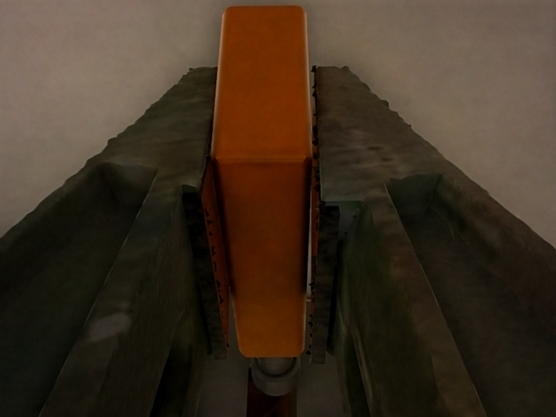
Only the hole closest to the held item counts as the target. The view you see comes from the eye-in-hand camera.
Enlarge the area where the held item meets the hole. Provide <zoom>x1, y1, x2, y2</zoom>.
<zoom>160, 177, 400, 417</zoom>
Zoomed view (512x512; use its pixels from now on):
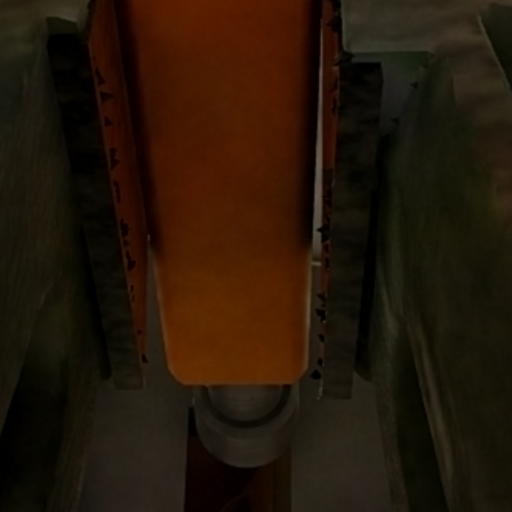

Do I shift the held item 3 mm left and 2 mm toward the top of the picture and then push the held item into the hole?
No. That move goes the wrong way. Swing the held item's rear end 15° right, pivoting on its leading end. Shift the held item 3 mm right and 2 mm toward the top of the picture. Then guide it straight in.
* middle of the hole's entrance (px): (239, 464)
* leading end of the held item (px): (247, 420)
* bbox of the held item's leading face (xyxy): [196, 373, 297, 470]
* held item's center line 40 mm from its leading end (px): (234, 135)
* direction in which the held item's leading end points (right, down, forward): [0.01, 0.60, 0.80]
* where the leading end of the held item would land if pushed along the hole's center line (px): (209, 482)
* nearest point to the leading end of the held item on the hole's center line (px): (278, 402)
